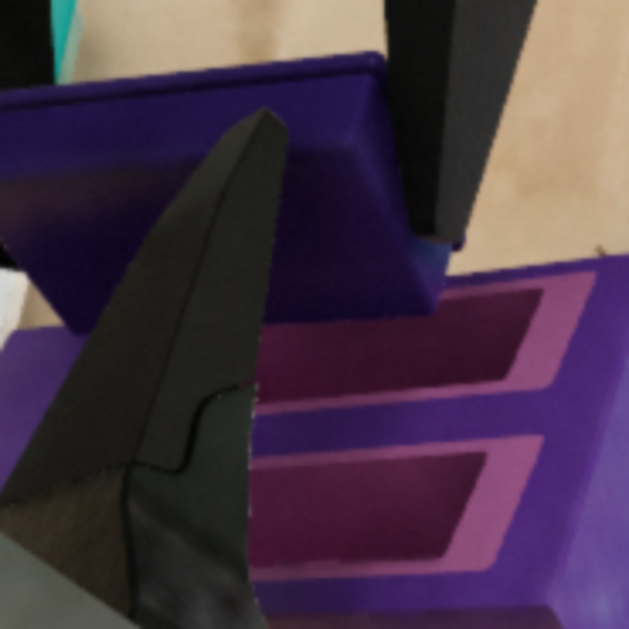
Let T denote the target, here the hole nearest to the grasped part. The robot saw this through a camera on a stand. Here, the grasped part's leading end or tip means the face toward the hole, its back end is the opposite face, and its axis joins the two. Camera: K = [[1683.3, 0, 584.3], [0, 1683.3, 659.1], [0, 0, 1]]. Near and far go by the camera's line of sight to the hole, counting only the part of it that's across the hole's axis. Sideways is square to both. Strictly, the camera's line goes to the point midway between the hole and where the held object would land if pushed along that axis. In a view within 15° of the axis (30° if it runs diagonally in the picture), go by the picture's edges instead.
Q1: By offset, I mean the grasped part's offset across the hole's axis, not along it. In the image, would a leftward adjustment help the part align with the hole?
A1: No

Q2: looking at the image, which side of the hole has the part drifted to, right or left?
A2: left

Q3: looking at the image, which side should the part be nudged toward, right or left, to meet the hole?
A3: right

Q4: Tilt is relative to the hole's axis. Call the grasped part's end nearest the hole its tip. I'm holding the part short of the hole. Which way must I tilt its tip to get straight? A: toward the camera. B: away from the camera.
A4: A

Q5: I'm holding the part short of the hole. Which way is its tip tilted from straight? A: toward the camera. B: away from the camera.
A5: B

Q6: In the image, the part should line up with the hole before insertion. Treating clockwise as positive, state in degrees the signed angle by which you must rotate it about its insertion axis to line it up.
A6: +2°

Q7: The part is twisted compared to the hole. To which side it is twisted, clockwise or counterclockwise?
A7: Counterclockwise

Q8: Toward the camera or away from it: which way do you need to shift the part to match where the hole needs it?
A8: Toward

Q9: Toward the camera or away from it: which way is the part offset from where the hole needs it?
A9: Away
